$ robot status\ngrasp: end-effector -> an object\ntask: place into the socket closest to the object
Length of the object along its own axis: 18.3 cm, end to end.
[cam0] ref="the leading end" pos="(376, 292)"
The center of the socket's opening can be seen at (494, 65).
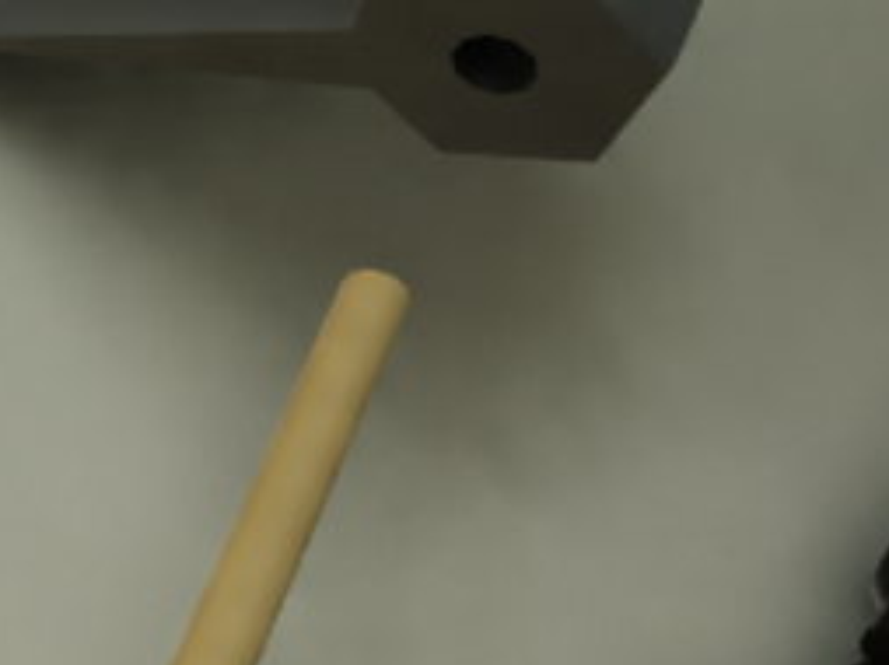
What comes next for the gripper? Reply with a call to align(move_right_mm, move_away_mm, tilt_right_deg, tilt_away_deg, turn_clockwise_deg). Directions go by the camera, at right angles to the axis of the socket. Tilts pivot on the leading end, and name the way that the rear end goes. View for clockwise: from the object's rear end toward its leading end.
align(1.0, -1.2, 0, 5, 0)
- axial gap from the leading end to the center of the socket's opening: 16.3 mm
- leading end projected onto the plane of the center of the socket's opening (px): (473, 71)
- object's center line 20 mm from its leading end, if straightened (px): (251, 573)
